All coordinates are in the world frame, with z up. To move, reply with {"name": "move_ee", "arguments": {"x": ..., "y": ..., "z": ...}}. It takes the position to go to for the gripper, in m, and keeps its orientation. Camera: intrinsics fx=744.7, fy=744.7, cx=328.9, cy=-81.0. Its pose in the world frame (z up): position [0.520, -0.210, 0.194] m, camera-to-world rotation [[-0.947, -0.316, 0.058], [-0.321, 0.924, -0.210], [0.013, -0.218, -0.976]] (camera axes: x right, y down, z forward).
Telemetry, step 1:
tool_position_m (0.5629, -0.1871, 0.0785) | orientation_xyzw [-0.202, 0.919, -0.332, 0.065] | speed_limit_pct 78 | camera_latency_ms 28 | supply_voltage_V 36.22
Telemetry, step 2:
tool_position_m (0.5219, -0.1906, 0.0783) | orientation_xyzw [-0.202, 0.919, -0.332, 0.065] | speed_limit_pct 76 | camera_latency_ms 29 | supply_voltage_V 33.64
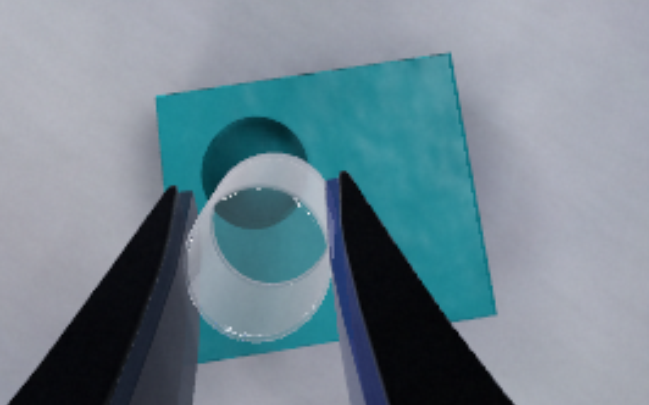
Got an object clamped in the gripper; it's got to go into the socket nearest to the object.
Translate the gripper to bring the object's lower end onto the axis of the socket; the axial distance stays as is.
{"name": "move_ee", "arguments": {"x": 0.5284, "y": -0.1925, "z": 0.0783}}

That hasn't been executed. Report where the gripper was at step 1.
(0.5629, -0.1871, 0.0785)

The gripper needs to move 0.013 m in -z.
{"name": "move_ee", "arguments": {"x": 0.5219, "y": -0.1906, "z": 0.0653}}
